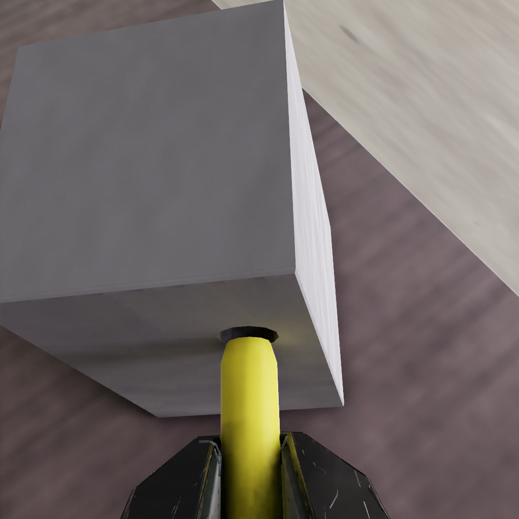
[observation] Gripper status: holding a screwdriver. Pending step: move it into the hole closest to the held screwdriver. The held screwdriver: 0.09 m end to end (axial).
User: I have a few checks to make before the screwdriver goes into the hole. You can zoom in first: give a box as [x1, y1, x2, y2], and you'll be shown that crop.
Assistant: [130, 229, 420, 519]
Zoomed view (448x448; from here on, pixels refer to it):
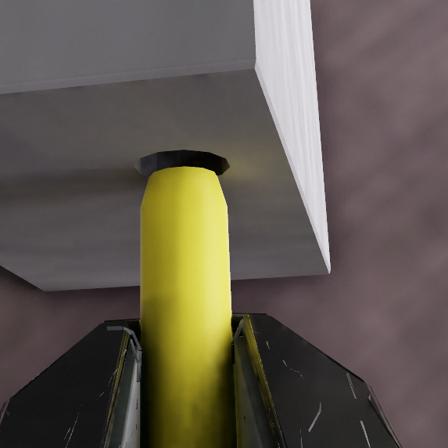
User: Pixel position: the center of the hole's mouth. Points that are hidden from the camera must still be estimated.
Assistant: [182, 166]
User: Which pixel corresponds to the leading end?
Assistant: [183, 177]
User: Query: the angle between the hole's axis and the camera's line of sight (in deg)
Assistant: 71 degrees
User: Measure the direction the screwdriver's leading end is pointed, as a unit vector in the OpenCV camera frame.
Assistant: [-0.03, -0.90, 0.43]
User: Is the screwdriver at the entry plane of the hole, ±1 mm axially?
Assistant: Yes
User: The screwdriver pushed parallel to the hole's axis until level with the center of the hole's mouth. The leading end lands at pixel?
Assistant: [183, 172]
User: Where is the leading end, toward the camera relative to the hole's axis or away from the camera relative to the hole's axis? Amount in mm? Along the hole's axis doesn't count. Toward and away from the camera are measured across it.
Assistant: Away, 1.7 mm
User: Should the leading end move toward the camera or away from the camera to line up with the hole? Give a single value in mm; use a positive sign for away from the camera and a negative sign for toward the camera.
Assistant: -1.7
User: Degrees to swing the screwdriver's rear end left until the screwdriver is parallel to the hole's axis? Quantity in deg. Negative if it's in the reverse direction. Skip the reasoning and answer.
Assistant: +1
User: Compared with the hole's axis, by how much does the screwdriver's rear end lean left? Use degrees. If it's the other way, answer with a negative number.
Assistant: -1
